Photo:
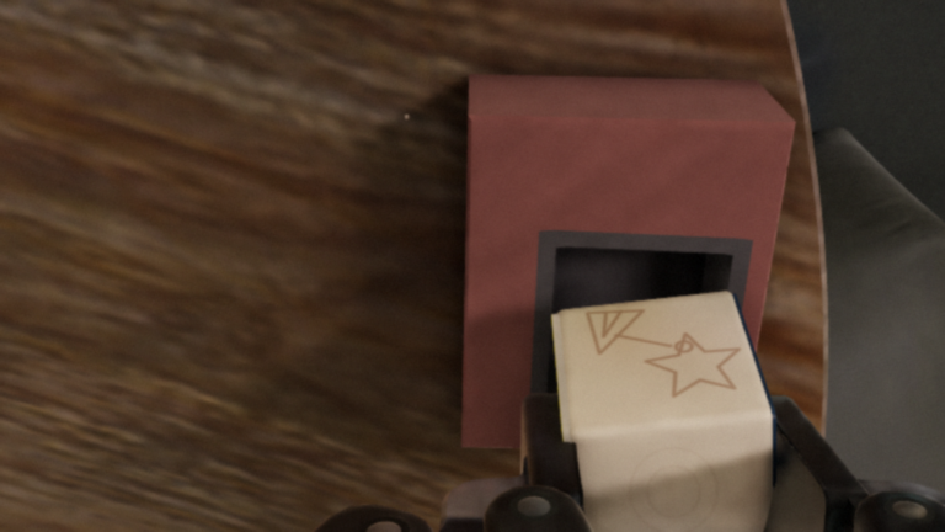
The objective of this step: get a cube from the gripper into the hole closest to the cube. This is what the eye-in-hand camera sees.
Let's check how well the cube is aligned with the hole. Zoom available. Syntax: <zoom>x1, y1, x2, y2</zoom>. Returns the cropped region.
<zoom>450, 182, 800, 532</zoom>
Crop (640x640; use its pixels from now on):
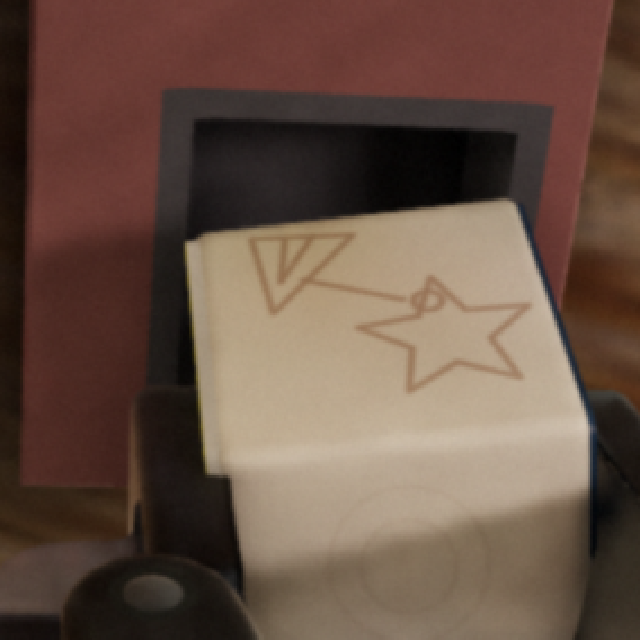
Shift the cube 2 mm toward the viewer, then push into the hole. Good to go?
Not yet. Swing the cube's tail end 4° to the right and 10° toward the viewer, pivoting on its leading end. Roll it 12° clockwise, as seen from its tail end. Then make that move, and slide it straight in.
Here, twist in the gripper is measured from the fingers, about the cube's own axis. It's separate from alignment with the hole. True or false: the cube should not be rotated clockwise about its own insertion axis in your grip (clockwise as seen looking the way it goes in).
False
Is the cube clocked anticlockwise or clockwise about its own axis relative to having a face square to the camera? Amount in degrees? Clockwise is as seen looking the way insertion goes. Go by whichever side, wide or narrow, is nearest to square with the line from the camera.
3° clockwise
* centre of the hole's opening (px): [341, 263]
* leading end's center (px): [362, 328]
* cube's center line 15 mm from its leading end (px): [384, 442]
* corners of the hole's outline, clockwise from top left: [193, 118], [519, 124], [477, 398], [176, 392]
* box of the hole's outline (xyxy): [176, 118, 519, 398]
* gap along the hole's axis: 10 mm
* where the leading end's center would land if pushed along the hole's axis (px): [347, 276]
